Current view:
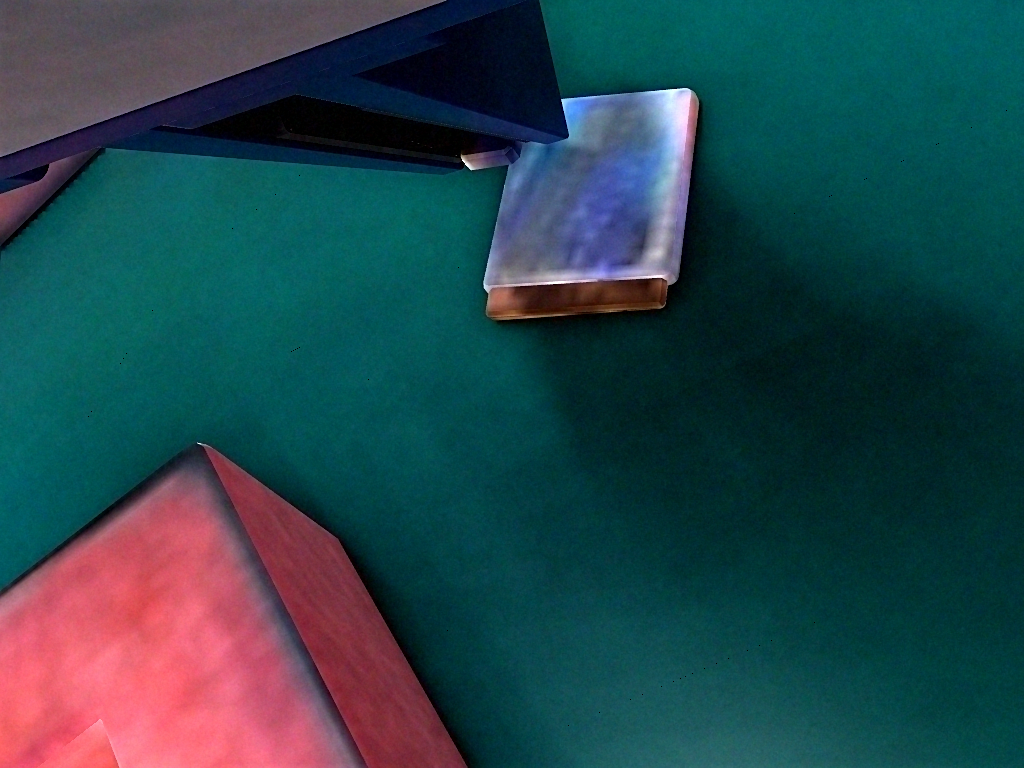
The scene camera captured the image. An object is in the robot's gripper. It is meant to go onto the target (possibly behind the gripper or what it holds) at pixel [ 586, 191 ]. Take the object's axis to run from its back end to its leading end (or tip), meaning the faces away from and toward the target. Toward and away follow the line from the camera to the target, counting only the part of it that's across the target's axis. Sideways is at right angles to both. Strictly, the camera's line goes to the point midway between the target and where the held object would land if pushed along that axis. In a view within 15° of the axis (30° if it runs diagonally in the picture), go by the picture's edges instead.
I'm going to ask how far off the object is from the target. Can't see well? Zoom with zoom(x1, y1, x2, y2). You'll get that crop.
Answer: zoom(370, 0, 910, 540)
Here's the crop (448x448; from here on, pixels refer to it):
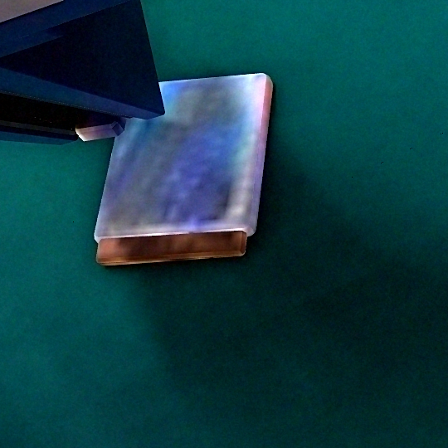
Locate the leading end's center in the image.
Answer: (108, 106)
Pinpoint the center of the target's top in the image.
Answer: (179, 159)
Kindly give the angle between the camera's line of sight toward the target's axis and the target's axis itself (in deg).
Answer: 42
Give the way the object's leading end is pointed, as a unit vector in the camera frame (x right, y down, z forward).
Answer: [0.43, 0.47, 0.77]
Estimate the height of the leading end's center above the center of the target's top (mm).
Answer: 13.2
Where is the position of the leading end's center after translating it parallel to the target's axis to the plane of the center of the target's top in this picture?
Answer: (137, 150)
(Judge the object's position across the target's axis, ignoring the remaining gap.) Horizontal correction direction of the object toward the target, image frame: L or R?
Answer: R
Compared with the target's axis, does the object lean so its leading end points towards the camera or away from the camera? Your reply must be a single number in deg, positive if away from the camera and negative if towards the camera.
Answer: -3
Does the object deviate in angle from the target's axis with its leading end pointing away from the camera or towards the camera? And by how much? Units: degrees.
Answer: 3° towards
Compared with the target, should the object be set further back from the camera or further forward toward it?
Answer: Further forward
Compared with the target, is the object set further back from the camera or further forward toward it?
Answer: Further back
